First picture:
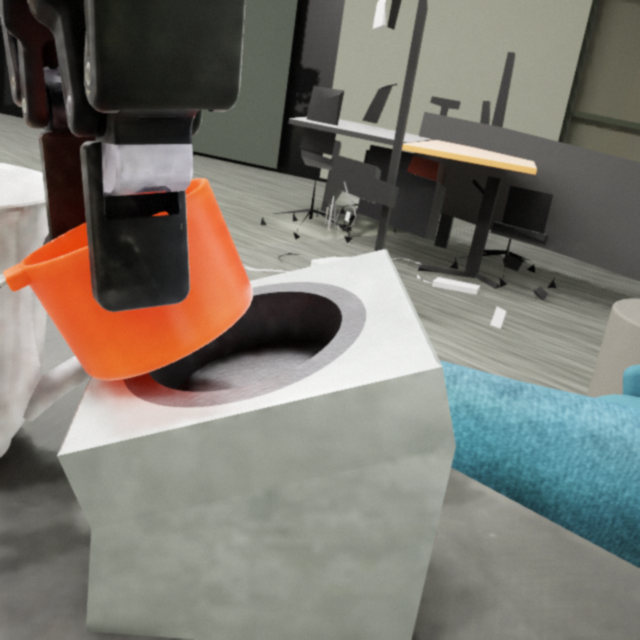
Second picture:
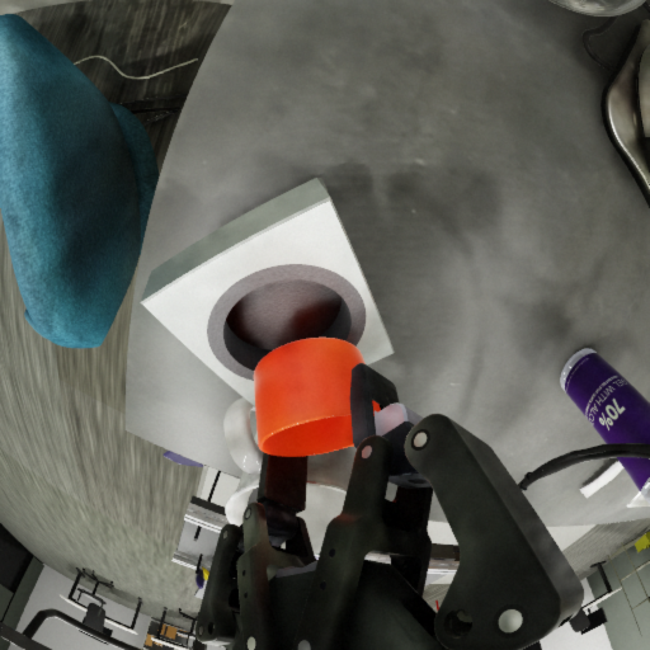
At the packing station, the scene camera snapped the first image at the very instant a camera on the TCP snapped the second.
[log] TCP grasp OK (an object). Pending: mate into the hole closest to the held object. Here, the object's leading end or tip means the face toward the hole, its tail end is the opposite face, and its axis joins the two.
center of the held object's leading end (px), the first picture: (173, 334)
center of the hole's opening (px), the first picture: (244, 336)
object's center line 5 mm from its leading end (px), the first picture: (165, 318)
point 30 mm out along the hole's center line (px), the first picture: (214, 237)
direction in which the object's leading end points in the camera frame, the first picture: [0.38, 0.86, 0.34]
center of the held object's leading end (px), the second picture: (308, 366)
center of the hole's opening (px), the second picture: (288, 333)
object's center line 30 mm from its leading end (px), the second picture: (320, 427)
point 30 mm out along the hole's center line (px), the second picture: (300, 389)
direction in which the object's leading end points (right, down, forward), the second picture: [-0.20, -0.79, 0.58]
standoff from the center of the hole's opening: 5.4 mm
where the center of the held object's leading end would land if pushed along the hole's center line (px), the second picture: (305, 357)
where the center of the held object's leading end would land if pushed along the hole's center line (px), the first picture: (179, 350)
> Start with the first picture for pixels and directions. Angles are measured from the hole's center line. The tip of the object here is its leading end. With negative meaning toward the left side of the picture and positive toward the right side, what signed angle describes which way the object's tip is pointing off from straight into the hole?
+8°
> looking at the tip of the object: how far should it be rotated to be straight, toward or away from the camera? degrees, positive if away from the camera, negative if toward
+6°
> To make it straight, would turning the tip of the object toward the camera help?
No
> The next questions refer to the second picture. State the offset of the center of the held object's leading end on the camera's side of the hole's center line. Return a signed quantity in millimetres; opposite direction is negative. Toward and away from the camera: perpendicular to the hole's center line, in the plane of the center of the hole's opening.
-18.2
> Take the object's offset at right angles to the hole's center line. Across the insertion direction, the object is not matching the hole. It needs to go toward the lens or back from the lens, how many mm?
Toward the lens, 18.2 mm.
